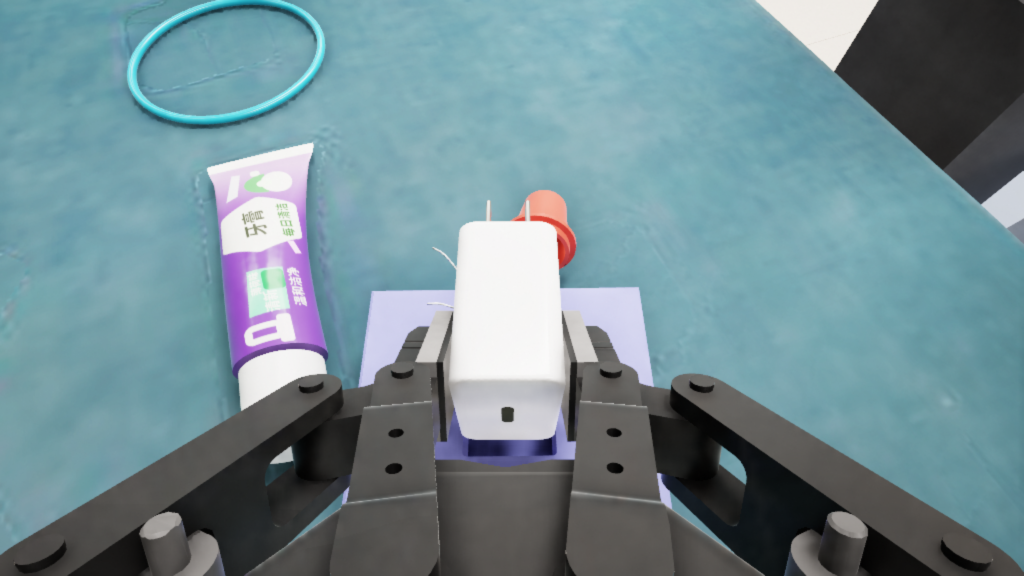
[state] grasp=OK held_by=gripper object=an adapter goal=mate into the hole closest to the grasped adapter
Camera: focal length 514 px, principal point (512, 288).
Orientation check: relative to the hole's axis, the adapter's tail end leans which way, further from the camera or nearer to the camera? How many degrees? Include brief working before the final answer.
Bottom at (508, 368)
30 mm back along its center line: (507, 326)
If it were straight, that would be at (506, 332)
The difference has a component of 5.9 px further from the camera
At about 3.05 px/mm, that's 5.9 / 3.05 = 1.9 mm
Its tail end leans asin(1.9 / 30) = 4° that way, so its bottom points nearer to the camera
Answer: Further, 4 degrees
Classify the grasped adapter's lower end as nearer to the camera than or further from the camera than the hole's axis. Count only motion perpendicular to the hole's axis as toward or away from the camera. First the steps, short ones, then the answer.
Bottom at (508, 368), hole at (508, 379)
Gap along the axis ≈ 4.5 mm
Pushed straight in, it lands at (508, 372)
Its miss has a component of 7.1 px further from the camera
Scale that way ≈ 2.69 px/mm
Offset = 7.1 / 2.69 = 2.6 mm
Answer: Further
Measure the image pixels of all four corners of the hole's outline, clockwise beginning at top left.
(467, 314), (549, 313), (557, 455), (462, 456)
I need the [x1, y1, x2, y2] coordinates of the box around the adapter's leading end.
[467, 306, 548, 440]
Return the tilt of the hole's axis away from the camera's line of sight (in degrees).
19 degrees
